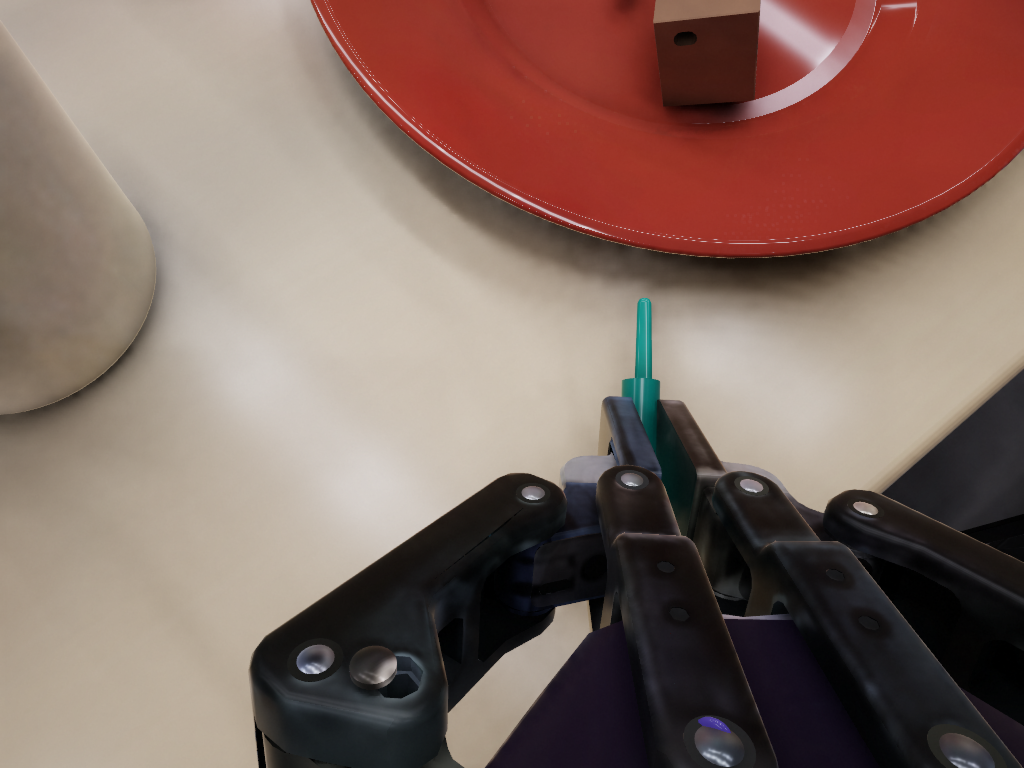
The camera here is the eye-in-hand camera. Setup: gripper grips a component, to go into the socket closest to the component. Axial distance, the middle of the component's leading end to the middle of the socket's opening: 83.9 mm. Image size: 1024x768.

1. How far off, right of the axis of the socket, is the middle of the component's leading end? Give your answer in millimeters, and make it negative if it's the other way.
-3.7

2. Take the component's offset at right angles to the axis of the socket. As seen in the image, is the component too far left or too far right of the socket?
Too far left

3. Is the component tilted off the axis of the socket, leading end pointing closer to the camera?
yes

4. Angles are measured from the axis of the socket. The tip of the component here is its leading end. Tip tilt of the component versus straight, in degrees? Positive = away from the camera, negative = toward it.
-7°

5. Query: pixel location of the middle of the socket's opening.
[685, 38]

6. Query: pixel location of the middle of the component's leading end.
[644, 298]

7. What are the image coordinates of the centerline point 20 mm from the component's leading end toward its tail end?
[643, 374]

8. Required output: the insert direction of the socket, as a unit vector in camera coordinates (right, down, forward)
[0.15, -0.95, 0.29]

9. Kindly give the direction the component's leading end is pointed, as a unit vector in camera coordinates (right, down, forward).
[0.05, -0.98, 0.18]

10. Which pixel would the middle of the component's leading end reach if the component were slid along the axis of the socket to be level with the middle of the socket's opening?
[672, 39]

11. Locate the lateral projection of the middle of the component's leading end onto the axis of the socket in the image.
[658, 299]
